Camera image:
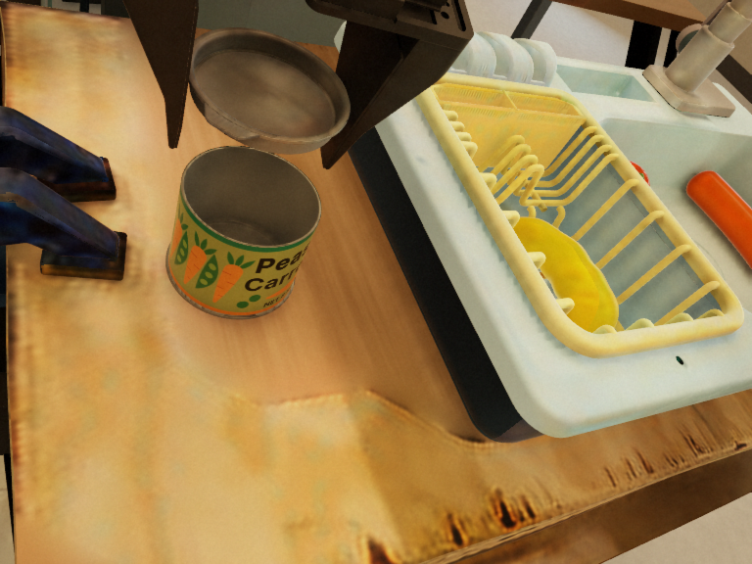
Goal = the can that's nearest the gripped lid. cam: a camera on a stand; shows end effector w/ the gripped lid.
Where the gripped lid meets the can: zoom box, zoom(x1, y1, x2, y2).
zoom(120, 40, 410, 330)
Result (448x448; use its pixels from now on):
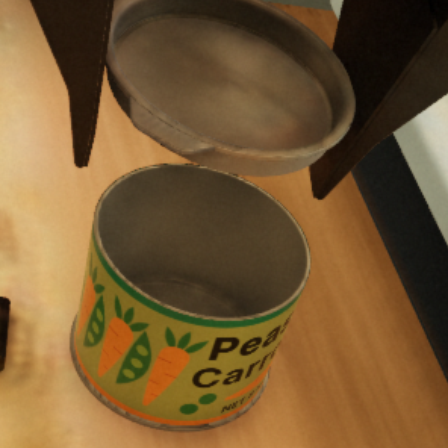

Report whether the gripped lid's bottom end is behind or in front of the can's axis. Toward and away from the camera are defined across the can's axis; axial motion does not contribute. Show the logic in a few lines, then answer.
Bottom at (225, 93), can at (207, 237)
Gap along the axis ≈ 44.9 mm
Pushed straight in, it lands at (191, 218)
Its miss has a component of 12.8 px away from the viewer
Scale that way ≈ 2.3 px/mm
Offset = 12.8 / 2.3 = 5.6 mm
So: behind

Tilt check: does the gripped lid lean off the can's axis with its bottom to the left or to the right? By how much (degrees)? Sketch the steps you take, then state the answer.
Bottom at (225, 93)
10 mm back along its center line: (234, 62)
If it were straight, that would be at (233, 61)
The difference has a component of 1.2 px to the right
At about 4.14 px/mm, that's 1.2 / 4.14 = 0.3 mm
Its top leans asin(0.3 / 10) = 2° that way, so its bottom points to the left
So: 2° left

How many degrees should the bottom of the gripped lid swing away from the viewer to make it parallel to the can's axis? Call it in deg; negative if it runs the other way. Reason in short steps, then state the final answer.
If it were straight, the gripped lid would be seen about 56° from end-on
It's seen about 53° from end-on
Its top leans 56 - 53 = 3° toward the viewer, so its bottom points away from the viewer
So: -3

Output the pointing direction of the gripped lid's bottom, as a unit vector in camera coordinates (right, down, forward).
[-0.39, 0.56, 0.74]

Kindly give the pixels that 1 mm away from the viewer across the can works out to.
2.3
